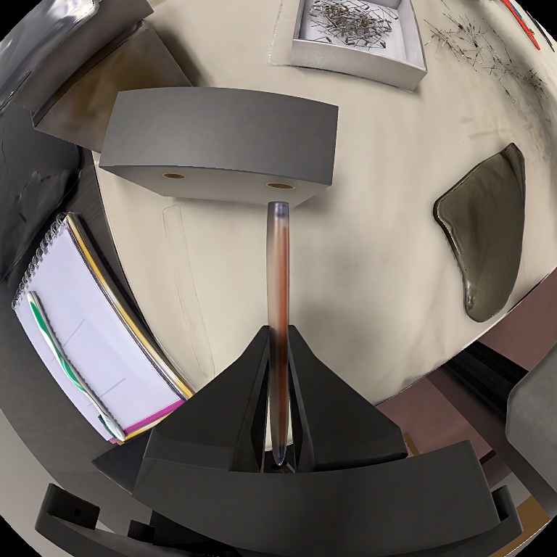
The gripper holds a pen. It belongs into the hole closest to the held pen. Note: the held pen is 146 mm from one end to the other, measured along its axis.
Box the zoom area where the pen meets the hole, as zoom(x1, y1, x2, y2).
zoom(210, 150, 350, 290)
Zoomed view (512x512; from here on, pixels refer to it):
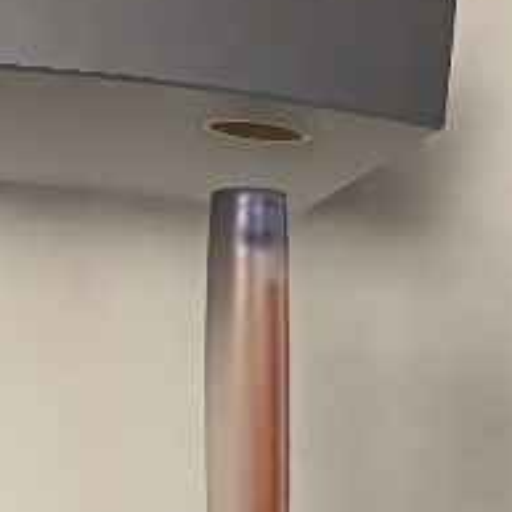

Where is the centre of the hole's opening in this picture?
(256, 131)

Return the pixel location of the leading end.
(248, 193)

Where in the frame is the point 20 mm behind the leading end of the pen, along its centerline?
(248, 356)

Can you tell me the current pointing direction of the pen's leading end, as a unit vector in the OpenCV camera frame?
[0.00, -1.00, -0.09]

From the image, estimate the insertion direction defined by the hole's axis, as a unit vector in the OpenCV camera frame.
[0.12, -0.98, -0.15]

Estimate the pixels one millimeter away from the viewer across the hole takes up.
1.7

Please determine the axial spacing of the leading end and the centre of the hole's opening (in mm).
7.5

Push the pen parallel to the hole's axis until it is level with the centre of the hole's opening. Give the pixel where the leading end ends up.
(255, 134)

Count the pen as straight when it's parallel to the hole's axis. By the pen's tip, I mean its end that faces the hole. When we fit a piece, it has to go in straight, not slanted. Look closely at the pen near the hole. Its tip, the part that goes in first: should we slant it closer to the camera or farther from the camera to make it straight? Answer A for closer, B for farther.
A

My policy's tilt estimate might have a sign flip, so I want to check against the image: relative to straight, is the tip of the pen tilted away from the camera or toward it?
The tip is tilted away from the camera.

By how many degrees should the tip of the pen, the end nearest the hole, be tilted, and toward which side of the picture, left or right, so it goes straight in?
7° to the right

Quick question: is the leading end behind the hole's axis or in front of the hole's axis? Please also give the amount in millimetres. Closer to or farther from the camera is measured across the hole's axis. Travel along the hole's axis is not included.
1.5 mm behind

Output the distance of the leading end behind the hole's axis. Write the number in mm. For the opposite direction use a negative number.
1.5
